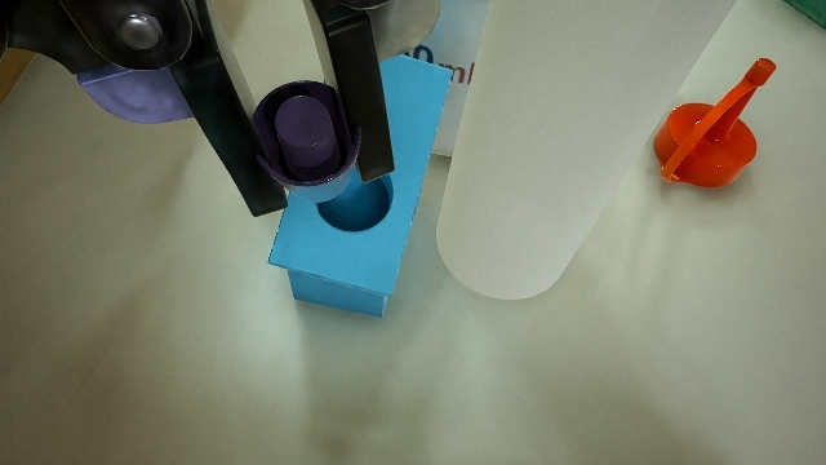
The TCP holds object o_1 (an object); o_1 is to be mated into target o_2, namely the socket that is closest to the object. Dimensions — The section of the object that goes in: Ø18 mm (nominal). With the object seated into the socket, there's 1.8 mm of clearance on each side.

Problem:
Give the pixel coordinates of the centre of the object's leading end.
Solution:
(316, 167)
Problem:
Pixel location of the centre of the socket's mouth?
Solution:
(353, 191)
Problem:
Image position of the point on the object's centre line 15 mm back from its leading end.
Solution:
(310, 146)
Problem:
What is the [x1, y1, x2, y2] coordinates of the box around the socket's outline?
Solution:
[312, 152, 393, 231]
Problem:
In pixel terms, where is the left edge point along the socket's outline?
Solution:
(312, 191)
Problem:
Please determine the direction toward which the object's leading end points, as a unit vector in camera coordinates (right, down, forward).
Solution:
[-0.10, 0.14, 0.98]
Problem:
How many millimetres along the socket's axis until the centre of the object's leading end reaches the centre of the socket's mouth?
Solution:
Can't tell exactly from nearly end-on: about 21 to 36 mm. A side view would settle it.
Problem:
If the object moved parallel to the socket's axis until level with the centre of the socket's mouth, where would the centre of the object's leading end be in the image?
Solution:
(324, 191)
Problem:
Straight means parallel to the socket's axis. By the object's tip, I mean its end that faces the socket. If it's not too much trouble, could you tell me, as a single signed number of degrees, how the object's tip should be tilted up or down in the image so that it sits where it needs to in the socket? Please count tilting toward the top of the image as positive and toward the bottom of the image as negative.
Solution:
+2°
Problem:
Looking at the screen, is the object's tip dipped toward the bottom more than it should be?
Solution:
Yes
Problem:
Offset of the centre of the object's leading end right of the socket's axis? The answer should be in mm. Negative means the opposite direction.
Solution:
-8
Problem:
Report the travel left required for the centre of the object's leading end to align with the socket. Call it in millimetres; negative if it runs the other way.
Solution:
-8
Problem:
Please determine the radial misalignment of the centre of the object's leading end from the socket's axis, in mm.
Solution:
8
